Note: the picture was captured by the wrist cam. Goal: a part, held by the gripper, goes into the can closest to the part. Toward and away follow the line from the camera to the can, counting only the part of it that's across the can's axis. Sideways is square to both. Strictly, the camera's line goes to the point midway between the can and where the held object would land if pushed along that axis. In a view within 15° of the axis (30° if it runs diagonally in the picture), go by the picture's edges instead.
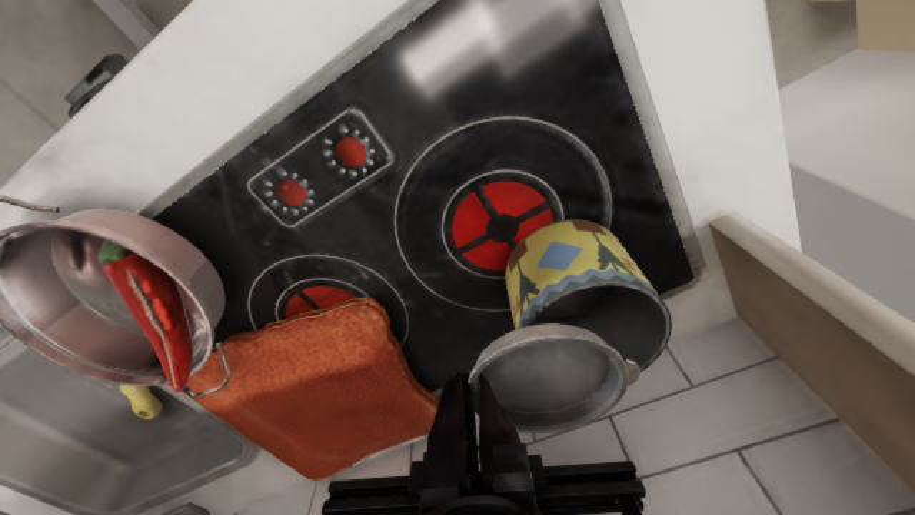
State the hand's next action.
Tilt the part's rear end 3° toward the camera, pivoting on its leading end. Shift the part 24 mm right and 2 mm toward the camera. Then slide it straight in.

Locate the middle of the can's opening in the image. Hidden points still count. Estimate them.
[594, 341]

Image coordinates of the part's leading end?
[542, 371]

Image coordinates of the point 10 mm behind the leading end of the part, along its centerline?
[546, 391]

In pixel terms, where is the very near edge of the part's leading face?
[523, 327]

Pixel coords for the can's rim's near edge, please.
[579, 290]

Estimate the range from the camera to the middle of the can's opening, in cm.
17.5 cm

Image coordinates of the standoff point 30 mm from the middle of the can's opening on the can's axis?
[620, 402]

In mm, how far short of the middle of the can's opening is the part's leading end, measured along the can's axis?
6 mm

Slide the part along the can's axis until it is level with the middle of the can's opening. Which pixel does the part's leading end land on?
[539, 360]

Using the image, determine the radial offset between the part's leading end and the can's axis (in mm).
25 mm
